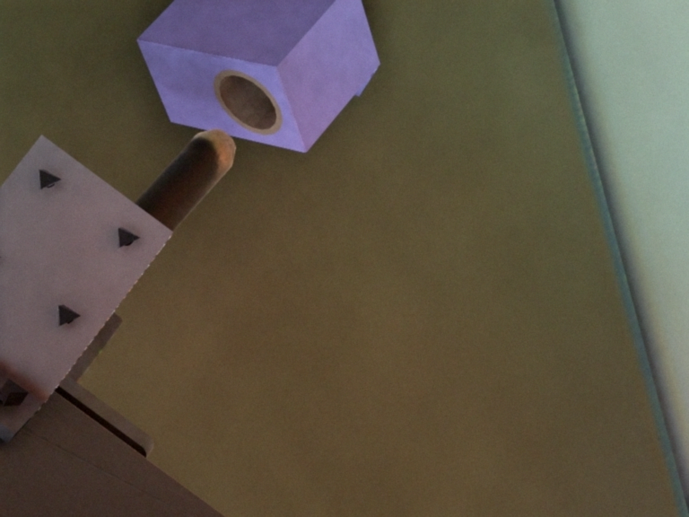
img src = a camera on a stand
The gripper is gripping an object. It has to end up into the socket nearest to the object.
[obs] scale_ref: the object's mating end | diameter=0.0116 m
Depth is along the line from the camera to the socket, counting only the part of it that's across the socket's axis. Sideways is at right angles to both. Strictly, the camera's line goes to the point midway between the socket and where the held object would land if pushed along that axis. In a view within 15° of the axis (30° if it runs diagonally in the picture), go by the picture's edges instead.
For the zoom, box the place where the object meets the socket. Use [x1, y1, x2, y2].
[90, 0, 340, 250]
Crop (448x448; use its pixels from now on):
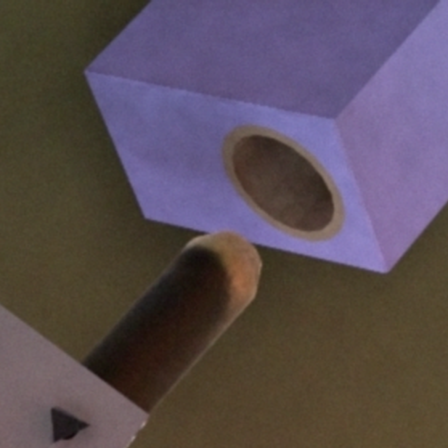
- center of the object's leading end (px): (238, 251)
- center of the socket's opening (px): (282, 183)
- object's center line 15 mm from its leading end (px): (175, 321)
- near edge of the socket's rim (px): (305, 157)
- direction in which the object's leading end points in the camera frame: [0.53, -0.66, 0.53]
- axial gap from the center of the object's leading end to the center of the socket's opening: 16.7 mm

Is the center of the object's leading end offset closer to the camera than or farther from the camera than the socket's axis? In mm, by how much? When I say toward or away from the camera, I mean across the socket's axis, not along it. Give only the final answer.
5.3 mm closer

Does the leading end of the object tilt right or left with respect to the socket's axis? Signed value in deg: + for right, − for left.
+0.7

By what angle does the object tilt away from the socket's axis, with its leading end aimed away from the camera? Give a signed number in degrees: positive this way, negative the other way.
+0.5
